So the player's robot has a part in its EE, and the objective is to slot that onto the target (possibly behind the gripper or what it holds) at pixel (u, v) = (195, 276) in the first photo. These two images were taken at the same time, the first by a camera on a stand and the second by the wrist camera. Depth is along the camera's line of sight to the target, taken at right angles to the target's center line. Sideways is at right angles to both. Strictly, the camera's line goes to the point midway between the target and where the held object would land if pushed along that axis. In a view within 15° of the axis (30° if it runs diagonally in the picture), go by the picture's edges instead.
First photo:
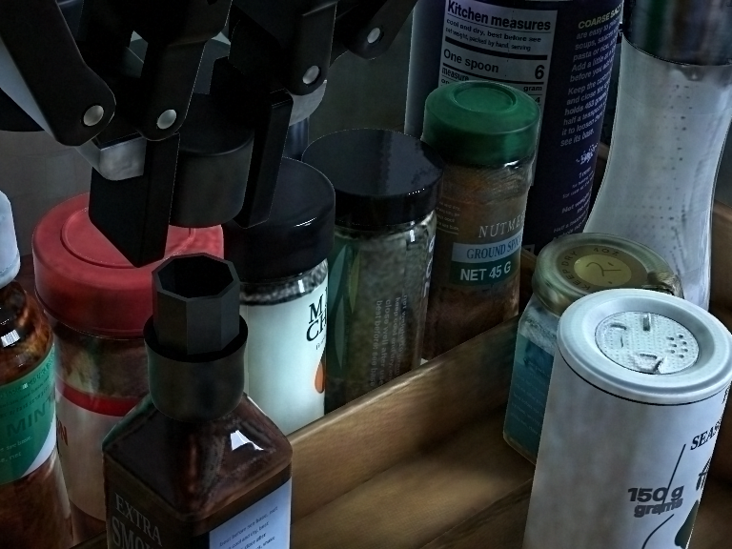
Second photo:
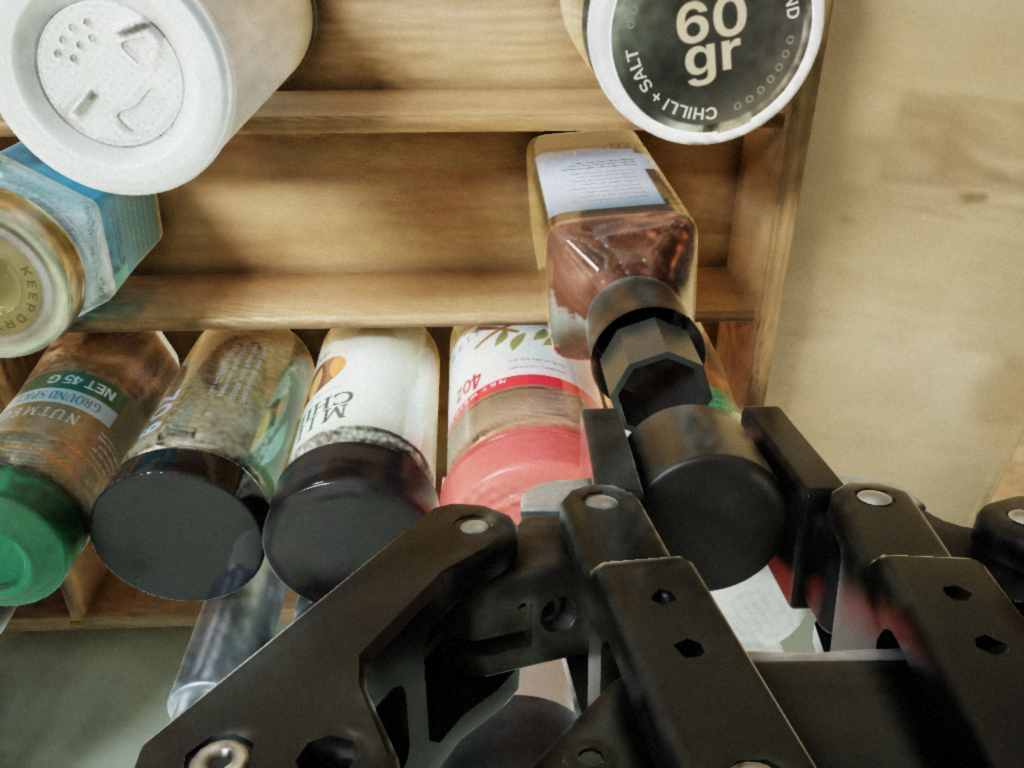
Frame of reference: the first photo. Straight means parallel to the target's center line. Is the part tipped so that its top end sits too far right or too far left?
right
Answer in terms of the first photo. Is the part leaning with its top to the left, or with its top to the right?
Top to the right
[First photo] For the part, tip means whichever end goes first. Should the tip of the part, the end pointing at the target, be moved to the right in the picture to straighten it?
Yes
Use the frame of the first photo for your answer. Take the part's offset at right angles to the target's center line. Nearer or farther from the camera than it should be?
farther
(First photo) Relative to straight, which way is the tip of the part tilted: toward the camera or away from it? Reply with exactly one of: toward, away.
away
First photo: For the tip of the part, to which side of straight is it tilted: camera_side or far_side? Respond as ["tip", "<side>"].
["tip", "far_side"]
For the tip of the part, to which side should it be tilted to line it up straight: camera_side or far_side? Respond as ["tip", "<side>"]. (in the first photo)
["tip", "camera_side"]
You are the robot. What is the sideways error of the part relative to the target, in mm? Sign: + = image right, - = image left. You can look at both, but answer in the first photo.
-1 mm
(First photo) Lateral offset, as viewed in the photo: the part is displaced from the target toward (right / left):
Left
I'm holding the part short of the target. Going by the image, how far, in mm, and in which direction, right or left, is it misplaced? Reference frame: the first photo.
1 mm, left
